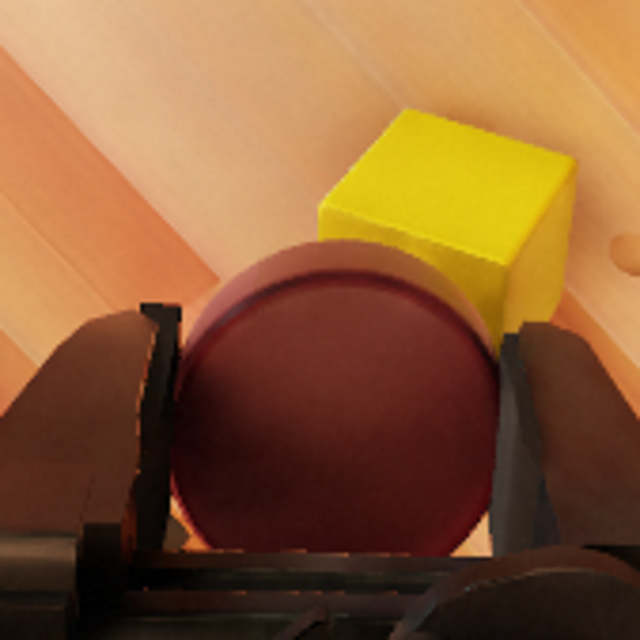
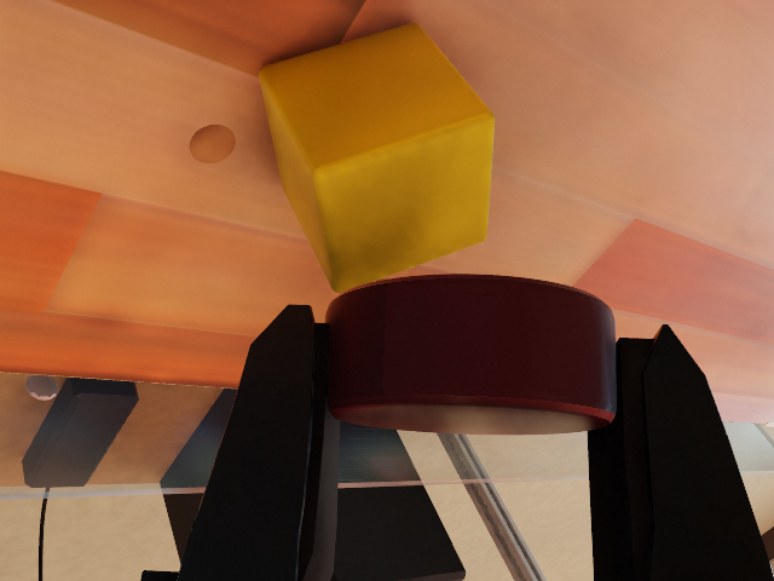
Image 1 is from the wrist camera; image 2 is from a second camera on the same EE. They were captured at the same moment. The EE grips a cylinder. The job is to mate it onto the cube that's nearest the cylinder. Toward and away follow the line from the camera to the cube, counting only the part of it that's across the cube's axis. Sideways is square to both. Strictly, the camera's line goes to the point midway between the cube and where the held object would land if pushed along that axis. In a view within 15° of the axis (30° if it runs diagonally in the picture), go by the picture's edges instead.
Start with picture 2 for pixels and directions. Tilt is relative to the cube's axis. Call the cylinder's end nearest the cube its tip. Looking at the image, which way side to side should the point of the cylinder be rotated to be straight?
Left
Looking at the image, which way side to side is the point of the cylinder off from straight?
Right
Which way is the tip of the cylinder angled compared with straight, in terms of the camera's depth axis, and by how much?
Toward the camera, 16°
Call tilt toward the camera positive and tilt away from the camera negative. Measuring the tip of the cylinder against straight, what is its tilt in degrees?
+16°
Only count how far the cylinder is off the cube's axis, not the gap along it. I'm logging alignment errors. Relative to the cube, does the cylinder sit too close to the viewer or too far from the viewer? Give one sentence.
It sits too far from the viewer.
